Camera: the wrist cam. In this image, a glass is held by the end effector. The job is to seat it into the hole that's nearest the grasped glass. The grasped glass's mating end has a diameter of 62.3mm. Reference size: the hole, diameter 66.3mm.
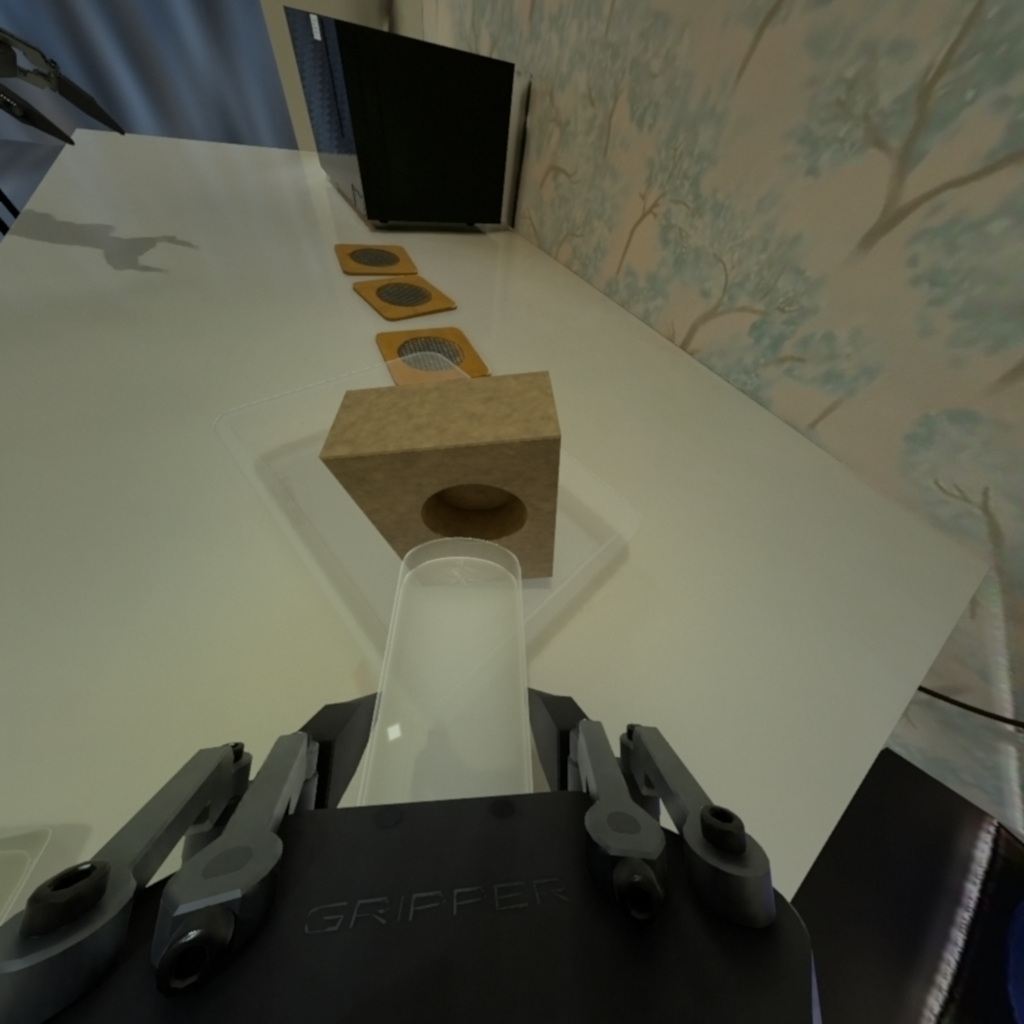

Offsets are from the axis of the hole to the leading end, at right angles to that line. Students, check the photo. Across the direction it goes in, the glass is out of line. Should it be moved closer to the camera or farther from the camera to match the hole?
Farther
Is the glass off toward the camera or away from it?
toward
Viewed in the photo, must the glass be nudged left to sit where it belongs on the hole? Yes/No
No
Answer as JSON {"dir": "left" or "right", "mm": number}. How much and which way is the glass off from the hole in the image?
{"dir": "left", "mm": 6}
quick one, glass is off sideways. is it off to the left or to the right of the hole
to the left
